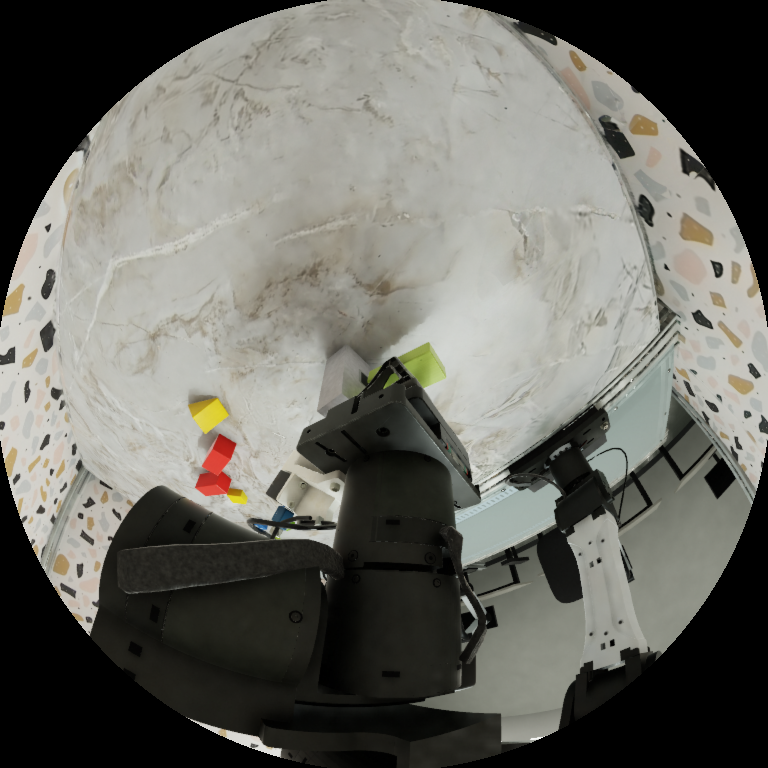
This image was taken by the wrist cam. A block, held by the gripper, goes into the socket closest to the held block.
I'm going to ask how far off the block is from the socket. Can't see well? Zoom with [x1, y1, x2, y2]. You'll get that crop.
[350, 320, 470, 440]
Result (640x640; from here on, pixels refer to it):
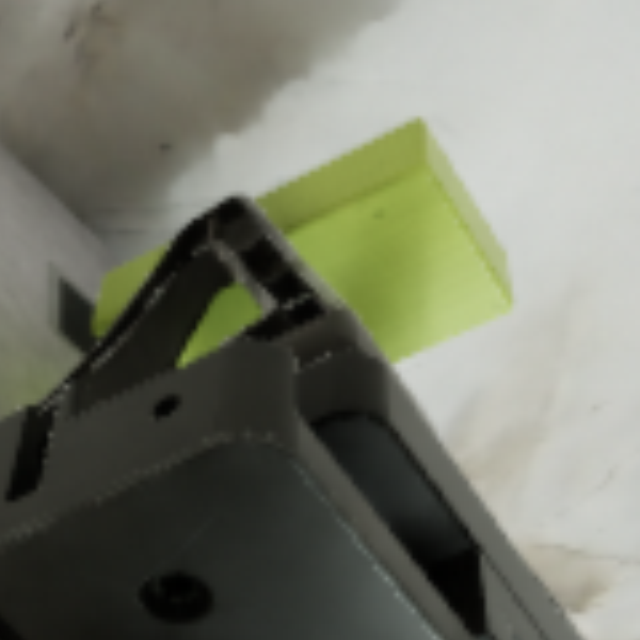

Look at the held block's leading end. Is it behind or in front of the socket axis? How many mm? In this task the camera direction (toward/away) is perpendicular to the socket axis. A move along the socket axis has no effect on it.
Hard to tell from this view: probably between 13.0 mm in front and 2.0 mm in front. I'd look again from closer, or from another side.

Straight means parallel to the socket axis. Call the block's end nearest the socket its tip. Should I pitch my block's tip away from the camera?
No.

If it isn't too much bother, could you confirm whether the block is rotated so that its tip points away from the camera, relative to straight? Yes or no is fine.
Yes

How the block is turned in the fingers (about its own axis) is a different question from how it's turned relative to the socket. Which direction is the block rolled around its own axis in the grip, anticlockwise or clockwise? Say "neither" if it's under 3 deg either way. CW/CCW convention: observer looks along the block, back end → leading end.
neither

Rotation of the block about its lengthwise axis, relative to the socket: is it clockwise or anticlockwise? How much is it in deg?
clockwise, 5 deg

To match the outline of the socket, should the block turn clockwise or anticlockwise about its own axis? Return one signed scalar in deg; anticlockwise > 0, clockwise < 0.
5

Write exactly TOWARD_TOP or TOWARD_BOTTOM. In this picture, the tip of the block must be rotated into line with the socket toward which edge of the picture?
TOWARD_BOTTOM

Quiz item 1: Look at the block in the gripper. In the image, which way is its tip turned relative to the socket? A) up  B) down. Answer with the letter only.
A

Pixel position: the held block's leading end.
[146, 364]

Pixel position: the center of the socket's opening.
[120, 358]

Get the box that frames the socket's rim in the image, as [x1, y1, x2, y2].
[59, 274, 180, 441]

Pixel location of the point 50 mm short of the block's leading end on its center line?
[421, 234]

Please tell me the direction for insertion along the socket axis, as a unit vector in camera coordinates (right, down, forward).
[-0.78, 0.53, 0.33]

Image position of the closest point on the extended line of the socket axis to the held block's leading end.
[142, 342]

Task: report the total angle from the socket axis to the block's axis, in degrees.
9 deg
